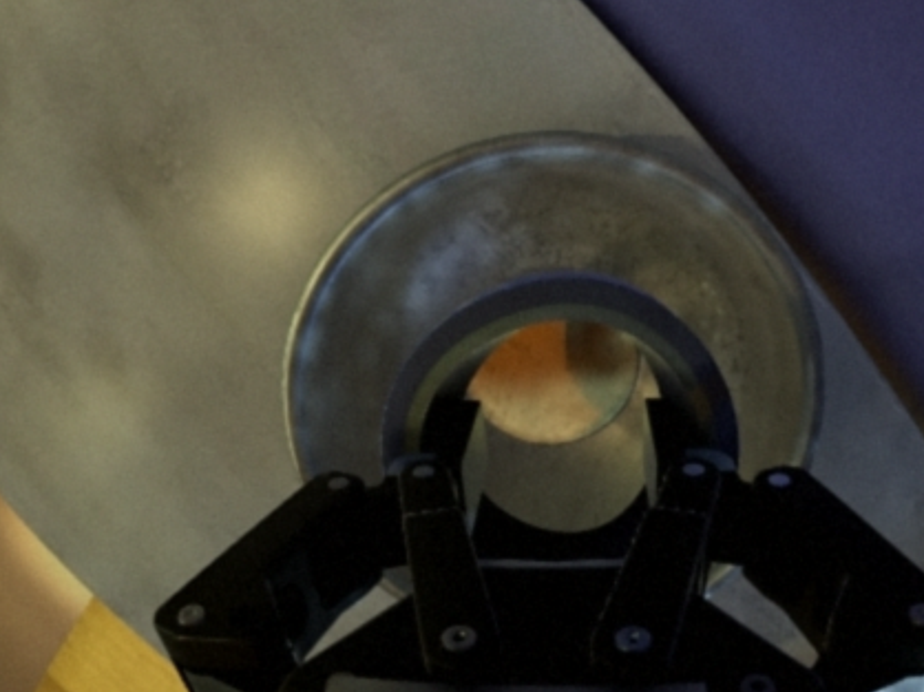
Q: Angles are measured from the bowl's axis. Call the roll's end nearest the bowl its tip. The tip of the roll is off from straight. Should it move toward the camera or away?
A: toward
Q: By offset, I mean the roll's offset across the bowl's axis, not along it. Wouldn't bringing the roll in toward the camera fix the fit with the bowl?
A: No
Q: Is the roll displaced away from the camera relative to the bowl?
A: No
